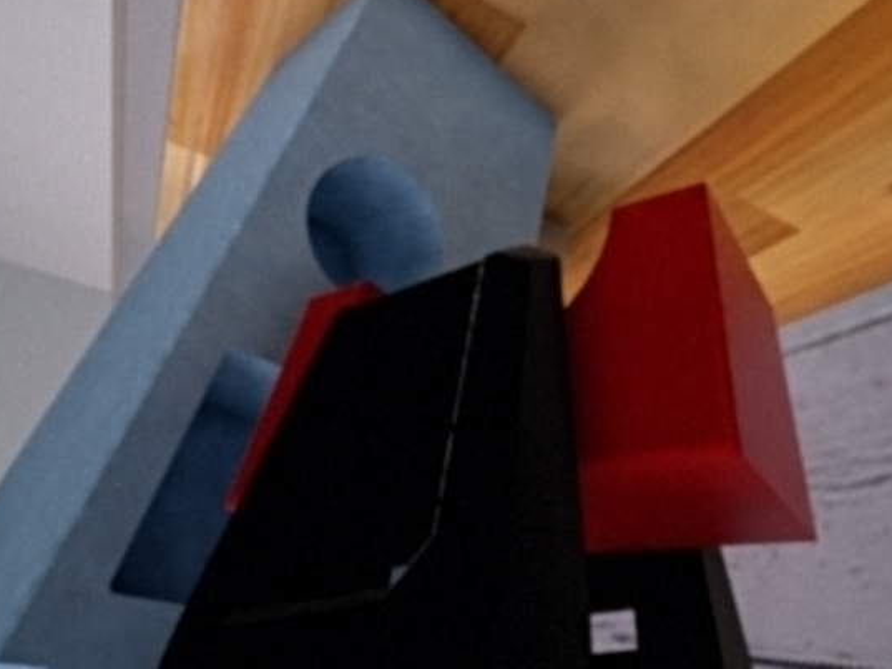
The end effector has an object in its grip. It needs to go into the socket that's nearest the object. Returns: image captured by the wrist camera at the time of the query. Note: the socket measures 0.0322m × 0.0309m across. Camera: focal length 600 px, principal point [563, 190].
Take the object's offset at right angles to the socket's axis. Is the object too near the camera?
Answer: No
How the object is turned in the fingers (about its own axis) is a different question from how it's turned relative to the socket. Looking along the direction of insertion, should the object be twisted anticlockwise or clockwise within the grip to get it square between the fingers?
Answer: anticlockwise
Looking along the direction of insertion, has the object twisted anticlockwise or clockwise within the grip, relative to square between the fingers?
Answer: clockwise
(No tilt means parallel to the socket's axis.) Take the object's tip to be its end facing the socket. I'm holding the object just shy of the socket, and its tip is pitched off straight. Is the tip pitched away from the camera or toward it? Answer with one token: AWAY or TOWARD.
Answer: TOWARD
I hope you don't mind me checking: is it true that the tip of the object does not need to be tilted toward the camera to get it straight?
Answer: Yes
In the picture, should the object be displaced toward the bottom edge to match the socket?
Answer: Yes
